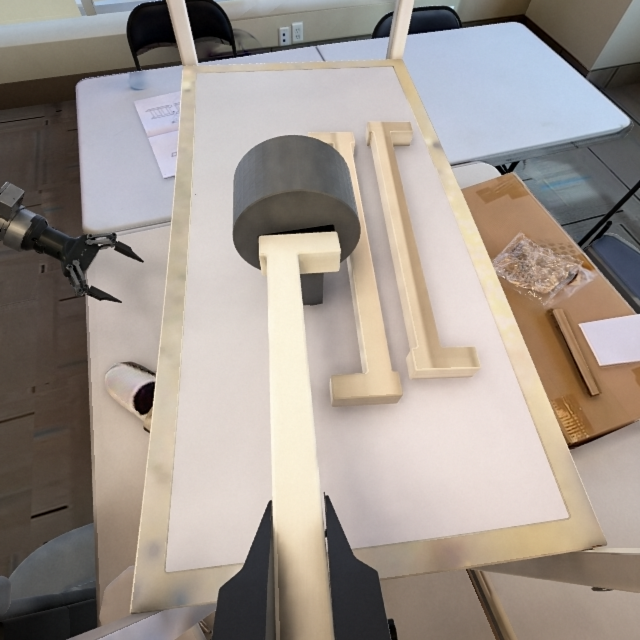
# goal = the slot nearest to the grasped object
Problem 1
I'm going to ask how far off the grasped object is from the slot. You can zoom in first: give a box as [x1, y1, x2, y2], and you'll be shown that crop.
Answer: [140, 120, 510, 490]
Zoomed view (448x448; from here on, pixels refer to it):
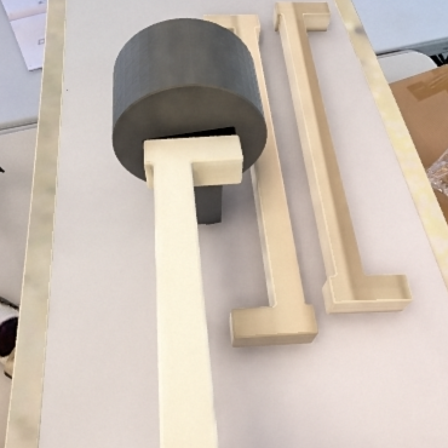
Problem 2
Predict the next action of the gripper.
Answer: Tilt the grasped object's back end 9 deg away from the camera, pivoting on its leading end. Roll it 7 deg counterclockwise, as seen from its back end. Shift the grasped object 2.1 mm away from the camera. Then push it straight in.
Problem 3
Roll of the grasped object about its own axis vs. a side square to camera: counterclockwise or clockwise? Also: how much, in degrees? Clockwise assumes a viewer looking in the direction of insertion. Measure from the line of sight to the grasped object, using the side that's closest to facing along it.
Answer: 2 deg clockwise
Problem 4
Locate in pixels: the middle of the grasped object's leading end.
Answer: (192, 150)
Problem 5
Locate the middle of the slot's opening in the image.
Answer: (190, 145)
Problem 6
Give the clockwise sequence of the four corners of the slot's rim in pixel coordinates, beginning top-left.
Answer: (141, 139), (235, 125), (237, 149), (149, 162)
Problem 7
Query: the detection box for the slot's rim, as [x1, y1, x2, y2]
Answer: [141, 125, 237, 162]
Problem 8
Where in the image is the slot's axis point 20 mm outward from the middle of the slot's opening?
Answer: (194, 179)
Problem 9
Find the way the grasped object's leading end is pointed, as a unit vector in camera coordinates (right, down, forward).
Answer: [-0.10, -0.78, 0.61]
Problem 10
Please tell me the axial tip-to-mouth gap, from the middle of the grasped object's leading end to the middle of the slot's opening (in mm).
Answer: 5.0
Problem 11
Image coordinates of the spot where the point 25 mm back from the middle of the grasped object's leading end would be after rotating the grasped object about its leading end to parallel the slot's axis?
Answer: (196, 194)
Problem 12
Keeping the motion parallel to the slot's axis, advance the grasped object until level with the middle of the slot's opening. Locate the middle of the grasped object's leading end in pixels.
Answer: (191, 142)
